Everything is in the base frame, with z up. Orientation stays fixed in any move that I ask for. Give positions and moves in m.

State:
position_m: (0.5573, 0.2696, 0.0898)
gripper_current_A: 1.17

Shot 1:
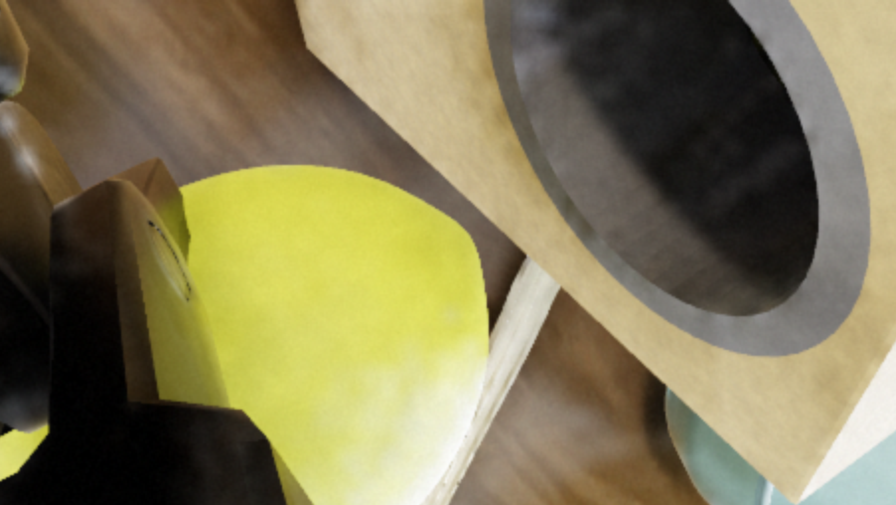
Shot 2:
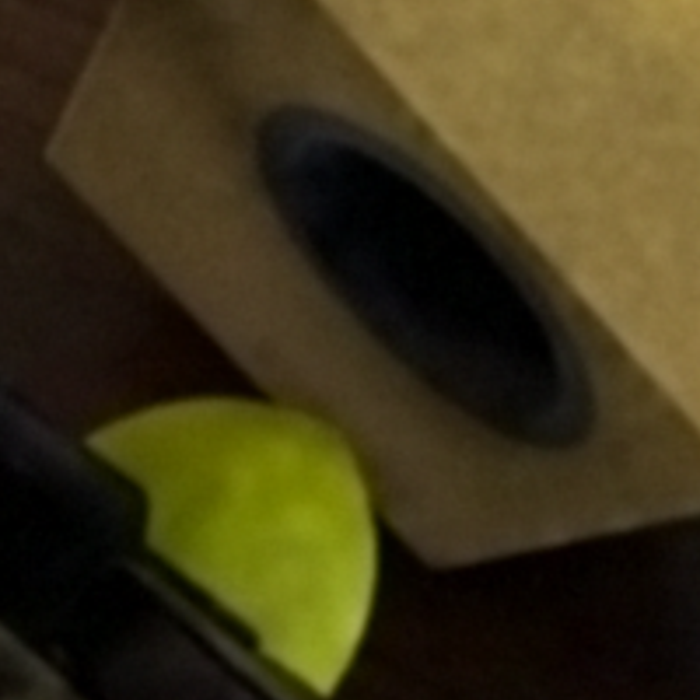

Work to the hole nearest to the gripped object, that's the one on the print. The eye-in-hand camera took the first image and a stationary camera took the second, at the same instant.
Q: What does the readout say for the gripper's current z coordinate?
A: 0.0898 m
